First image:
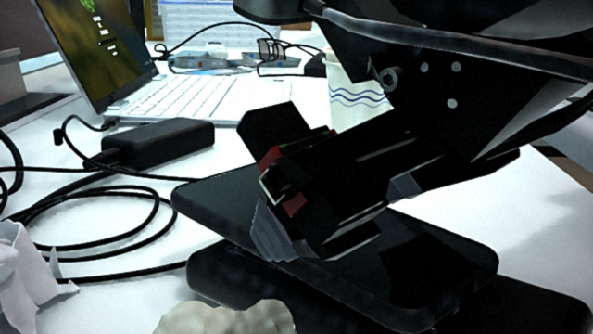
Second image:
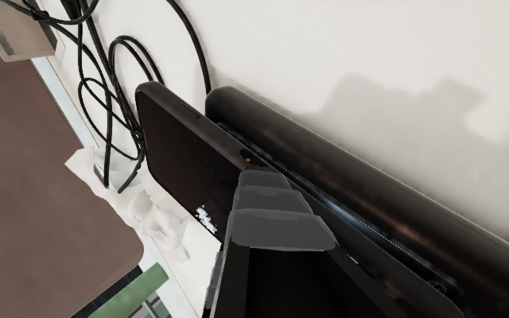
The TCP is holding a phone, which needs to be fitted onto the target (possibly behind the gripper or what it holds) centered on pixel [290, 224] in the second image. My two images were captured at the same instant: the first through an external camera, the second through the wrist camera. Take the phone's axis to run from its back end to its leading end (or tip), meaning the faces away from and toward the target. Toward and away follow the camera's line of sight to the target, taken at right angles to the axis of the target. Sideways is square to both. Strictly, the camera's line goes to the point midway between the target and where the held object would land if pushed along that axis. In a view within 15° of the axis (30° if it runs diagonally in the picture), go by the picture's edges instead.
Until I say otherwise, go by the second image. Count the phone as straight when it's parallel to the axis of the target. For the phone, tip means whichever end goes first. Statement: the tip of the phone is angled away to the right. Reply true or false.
false
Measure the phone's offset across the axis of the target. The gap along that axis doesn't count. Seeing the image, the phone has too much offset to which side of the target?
The left
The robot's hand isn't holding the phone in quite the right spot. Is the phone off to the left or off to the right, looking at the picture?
It's off to the left.
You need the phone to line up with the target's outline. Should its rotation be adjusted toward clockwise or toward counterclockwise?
It should be adjusted toward counterclockwise.
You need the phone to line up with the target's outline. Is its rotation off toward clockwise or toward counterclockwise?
It's off toward clockwise.
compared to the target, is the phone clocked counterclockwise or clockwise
clockwise
